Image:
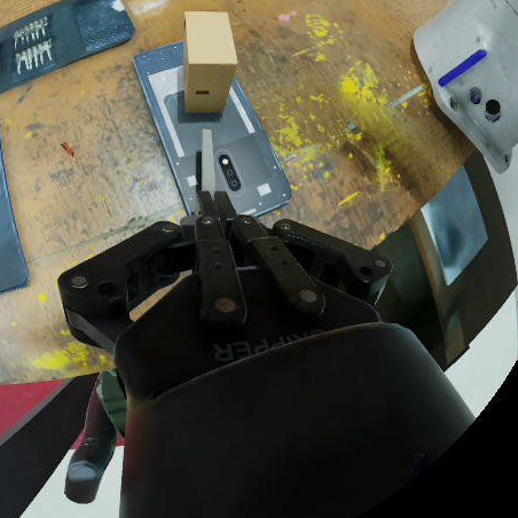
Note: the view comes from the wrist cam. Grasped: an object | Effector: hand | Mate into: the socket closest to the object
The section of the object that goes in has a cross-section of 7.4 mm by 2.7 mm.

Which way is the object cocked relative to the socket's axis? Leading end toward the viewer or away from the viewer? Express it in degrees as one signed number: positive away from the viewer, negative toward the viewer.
-2
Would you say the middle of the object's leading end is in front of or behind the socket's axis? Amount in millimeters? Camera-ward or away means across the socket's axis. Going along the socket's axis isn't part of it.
Behind, 2 mm
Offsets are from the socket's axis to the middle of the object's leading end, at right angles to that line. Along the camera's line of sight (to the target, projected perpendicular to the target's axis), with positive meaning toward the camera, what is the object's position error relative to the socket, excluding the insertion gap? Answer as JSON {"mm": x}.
{"mm": -2}
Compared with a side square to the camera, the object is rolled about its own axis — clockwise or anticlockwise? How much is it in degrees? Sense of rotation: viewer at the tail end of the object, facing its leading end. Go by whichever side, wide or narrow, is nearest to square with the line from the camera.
Can't tell exactly from this view: probably between 48° clockwise and 1° clockwise. I'd look again from closer, or from another side.
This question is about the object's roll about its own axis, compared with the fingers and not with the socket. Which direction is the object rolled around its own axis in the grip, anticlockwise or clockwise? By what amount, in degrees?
Unclear from this view: somewhere between 47° clockwise and 0°. A closer look or another angle would help.
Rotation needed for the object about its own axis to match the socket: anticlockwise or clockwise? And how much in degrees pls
Unclear from this view: probably between 0° and 47° anticlockwise. A closer look or another angle would help.
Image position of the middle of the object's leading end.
[206, 129]
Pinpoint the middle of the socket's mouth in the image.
[202, 92]
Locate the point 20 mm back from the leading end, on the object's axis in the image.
[207, 158]
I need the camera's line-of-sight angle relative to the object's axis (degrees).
67°
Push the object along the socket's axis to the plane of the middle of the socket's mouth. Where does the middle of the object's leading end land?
[203, 94]
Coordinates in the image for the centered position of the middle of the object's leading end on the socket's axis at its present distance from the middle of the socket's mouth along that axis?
[205, 128]
